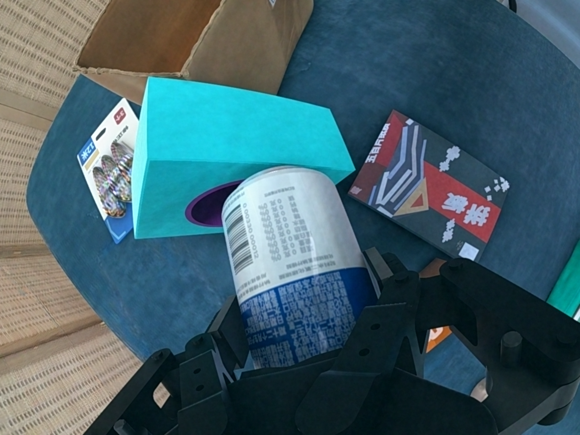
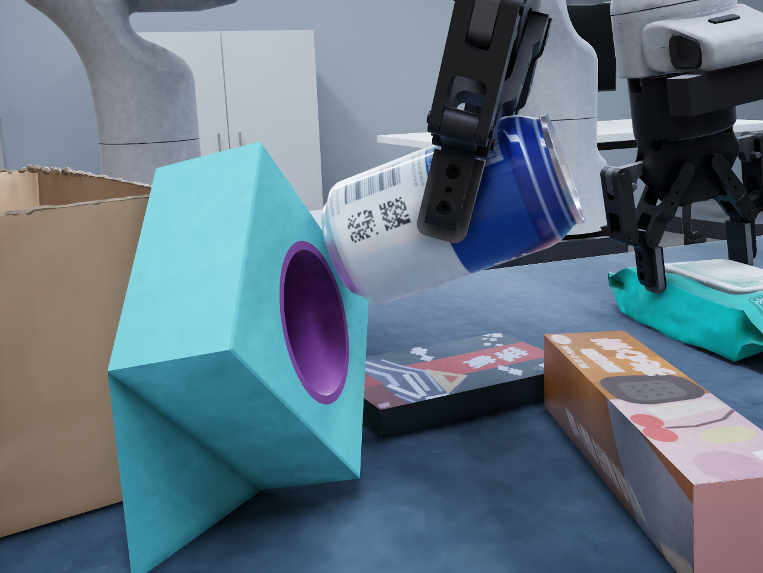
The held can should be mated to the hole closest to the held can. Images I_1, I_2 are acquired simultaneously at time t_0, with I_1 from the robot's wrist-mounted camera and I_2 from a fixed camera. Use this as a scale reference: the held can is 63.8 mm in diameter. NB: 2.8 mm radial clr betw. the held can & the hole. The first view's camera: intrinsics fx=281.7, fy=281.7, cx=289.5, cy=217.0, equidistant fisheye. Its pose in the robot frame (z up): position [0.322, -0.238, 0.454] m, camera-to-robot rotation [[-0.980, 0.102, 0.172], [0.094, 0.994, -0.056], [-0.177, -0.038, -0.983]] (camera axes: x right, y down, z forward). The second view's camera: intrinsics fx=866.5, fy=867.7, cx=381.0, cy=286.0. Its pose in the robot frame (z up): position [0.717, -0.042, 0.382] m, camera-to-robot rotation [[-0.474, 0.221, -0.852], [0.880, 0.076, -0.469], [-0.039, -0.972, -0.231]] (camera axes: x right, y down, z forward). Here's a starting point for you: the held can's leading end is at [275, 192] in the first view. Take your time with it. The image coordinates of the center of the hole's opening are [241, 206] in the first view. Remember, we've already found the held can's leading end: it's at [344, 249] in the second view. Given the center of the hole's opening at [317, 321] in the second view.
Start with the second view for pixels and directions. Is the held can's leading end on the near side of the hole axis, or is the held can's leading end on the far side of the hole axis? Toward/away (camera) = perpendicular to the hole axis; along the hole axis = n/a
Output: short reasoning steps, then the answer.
The second view: leading end at [344, 249], hole at [317, 321]
The first view: leading end at [275, 192], hole at [241, 206]
Let g be the gap along the axis, d the offset away from the second view's camera, and s the offset downward in the second view
s ≈ -31.9 mm
In the second view it looks 19.4 mm out along the axis: 0.92 g + 0.39 d + 0.02 s = 19.4
In the first view it looks 20.4 mm across the axis (right is positive): 0.99 d + 0.16 s = 20.4
Solving: g = 10.9 mm, d = 25.8 mm
Answer: Far side

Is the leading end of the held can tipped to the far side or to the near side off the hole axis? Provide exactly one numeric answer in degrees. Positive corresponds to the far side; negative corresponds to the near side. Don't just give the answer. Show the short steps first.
Leading end at [344, 249]
50 mm back along its center line: [436, 215]
If it were straight, that would be at [440, 229]
The difference has a component of 0.3 px to the far side
At about 0.5 px/mm, that's 0.3 / 0.5 = 0.6 mm
Its back end leans asin(0.6 / 50) = 1° that way, so its leading end points to the near side
Answer: -1

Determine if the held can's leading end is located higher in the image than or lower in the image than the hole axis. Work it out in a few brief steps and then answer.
Leading end at [344, 249], hole at [317, 321]
Gap along the axis ≈ 10.8 mm
Pushed straight in, it lands at [324, 253]
Its miss has a component of 65.8 px toward the top of the picture
Scale that way ≈ 2.06 px/mm
Offset = 65.8 / 2.06 = 31.9 mm
Answer: Higher

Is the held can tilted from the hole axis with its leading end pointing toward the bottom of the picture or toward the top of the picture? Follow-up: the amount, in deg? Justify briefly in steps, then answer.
Leading end at [344, 249]
50 mm back along its center line: [436, 215]
If it were straight, that would be at [440, 229]
The difference has a component of 14.7 px toward the top of the picture
At about 2.09 px/mm, that's 14.7 / 2.09 = 7.0 mm
Its back end leans asin(7.0 / 50) = 8° that way, so its leading end points toward the bottom of the picture
Answer: 8° down
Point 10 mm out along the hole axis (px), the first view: [244, 219]
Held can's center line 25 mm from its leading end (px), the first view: [287, 232]
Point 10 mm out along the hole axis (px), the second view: [336, 318]
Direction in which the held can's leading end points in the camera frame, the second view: [-0.90, 0.31, 0.30]
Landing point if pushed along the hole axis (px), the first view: [270, 175]
